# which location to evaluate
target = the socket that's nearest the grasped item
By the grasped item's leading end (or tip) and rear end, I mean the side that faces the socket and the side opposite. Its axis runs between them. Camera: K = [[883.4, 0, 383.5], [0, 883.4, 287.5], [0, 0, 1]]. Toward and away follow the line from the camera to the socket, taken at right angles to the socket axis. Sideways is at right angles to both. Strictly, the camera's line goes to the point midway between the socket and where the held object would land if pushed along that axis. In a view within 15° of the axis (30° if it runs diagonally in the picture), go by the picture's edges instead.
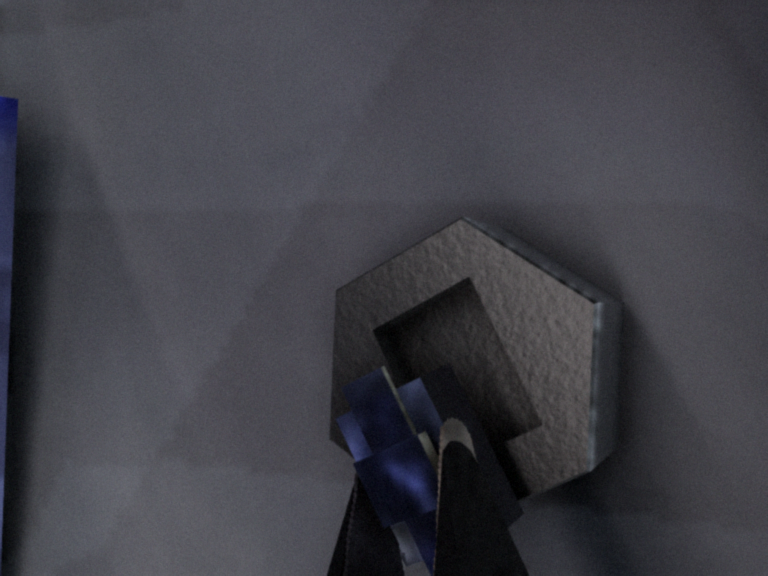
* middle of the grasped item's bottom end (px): (441, 455)
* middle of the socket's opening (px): (453, 375)
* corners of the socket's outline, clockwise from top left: (372, 330), (469, 276), (542, 424), (438, 473)
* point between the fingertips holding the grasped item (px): (411, 439)
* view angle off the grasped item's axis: 37°
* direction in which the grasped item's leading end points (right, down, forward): [0.56, -0.18, 0.81]
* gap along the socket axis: 4.2 mm
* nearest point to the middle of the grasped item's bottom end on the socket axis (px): (445, 377)
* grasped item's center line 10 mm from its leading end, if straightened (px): (419, 465)
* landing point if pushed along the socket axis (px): (450, 451)
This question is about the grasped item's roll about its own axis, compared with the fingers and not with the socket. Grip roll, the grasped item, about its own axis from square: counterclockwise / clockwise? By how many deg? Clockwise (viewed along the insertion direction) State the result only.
clockwise, 1°
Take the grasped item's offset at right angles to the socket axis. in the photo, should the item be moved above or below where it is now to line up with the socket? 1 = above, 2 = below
1
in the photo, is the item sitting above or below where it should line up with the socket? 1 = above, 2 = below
2
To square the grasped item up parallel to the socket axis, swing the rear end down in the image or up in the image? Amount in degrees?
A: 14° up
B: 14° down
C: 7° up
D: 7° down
C
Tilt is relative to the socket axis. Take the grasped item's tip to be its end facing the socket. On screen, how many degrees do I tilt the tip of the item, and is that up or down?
7°, down
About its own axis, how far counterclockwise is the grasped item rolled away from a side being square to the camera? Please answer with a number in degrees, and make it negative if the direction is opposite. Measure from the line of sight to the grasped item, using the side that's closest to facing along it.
-9
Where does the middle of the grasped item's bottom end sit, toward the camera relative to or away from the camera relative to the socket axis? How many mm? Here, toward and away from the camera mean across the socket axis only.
away, 5.0 mm
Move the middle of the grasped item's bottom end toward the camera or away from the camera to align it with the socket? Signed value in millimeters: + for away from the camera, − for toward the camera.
-5.0
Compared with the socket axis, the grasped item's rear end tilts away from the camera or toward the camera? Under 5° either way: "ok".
away
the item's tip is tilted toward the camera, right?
yes
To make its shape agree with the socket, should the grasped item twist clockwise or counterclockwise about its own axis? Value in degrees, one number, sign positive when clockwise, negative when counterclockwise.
-2
